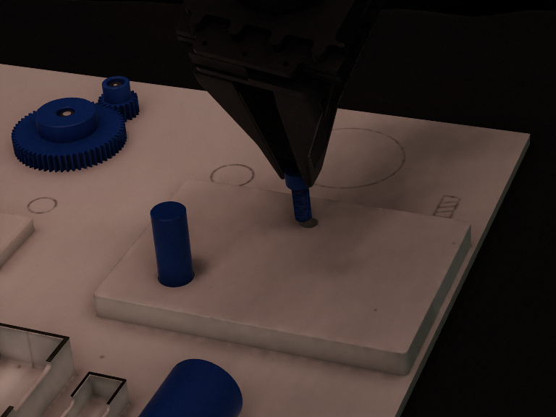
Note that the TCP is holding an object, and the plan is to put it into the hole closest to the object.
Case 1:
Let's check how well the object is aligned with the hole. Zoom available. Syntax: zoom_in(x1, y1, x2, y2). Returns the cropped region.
zoom_in(260, 160, 360, 260)
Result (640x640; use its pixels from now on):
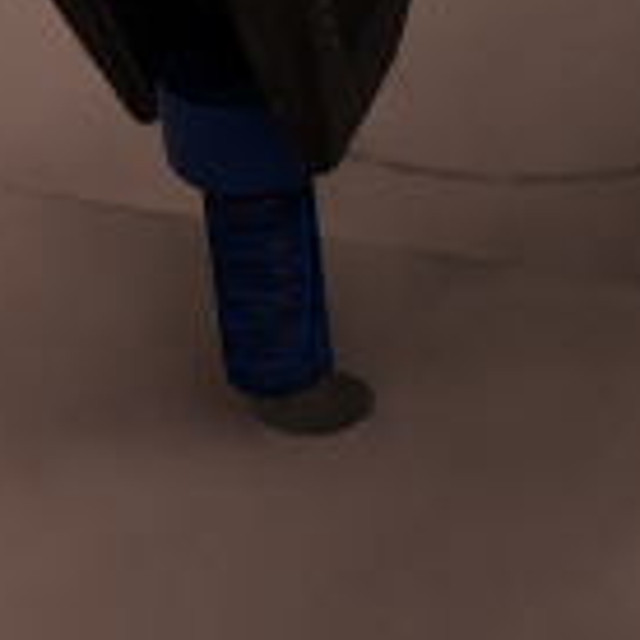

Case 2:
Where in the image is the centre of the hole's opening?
(313, 401)

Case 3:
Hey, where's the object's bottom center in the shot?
(278, 364)

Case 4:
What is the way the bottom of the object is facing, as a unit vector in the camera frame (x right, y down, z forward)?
[0.11, 0.80, 0.59]

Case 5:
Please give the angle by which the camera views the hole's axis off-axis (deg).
57°

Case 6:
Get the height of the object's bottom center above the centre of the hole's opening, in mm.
4 mm

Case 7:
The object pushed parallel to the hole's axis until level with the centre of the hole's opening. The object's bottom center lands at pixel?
(281, 404)

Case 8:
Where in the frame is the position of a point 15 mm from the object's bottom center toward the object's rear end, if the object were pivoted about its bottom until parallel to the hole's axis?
(267, 196)

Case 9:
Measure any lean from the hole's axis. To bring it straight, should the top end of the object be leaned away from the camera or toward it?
Lean it 4 degrees away from the camera.

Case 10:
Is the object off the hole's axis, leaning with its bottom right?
Yes
